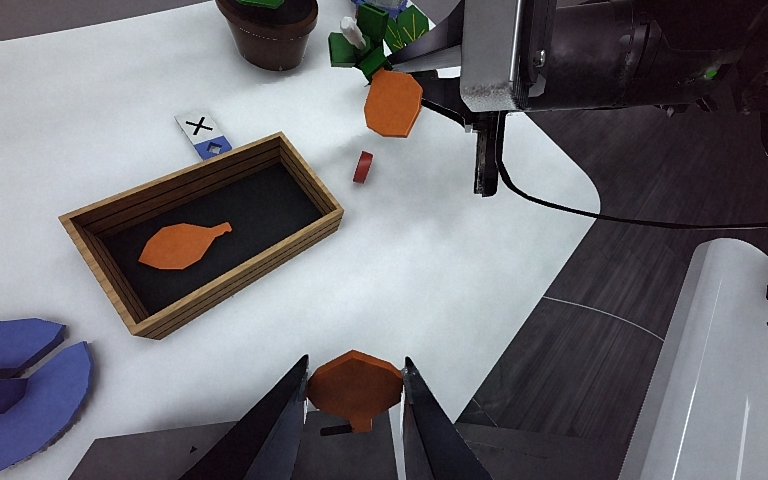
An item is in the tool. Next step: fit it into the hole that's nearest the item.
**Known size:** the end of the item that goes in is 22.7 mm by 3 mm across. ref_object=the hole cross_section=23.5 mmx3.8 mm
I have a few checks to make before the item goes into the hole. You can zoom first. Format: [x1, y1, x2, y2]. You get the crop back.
[210, 200, 490, 480]
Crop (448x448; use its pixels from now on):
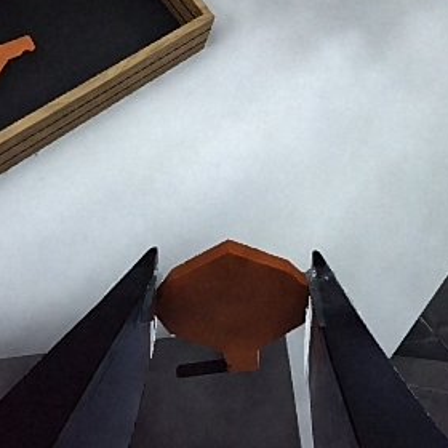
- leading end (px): (243, 364)
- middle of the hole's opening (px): (216, 366)
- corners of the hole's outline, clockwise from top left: (176, 365), (255, 354), (257, 367), (175, 378)
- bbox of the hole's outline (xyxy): [175, 354, 257, 378]
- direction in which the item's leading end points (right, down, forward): [0.00, 0.77, 0.64]
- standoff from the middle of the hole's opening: 21.0 mm
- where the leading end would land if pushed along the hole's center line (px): (246, 407)

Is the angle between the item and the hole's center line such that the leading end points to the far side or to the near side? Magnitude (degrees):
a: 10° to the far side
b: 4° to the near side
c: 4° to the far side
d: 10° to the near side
a

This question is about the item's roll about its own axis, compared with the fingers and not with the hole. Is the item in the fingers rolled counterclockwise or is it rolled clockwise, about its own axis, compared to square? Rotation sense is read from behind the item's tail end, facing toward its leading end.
counterclockwise

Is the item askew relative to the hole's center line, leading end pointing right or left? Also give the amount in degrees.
right, 2°

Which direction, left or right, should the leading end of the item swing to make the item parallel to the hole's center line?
left

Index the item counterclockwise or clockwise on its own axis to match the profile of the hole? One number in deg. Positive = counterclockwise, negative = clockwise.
3

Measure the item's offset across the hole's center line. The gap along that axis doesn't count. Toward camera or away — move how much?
12.4 mm away from the camera.

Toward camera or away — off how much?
12.4 mm toward the camera.

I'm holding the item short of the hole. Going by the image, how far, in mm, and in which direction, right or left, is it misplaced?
7.1 mm, right

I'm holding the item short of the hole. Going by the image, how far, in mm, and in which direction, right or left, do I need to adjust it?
7.1 mm, left

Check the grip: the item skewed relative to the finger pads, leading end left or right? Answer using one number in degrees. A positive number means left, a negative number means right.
-1
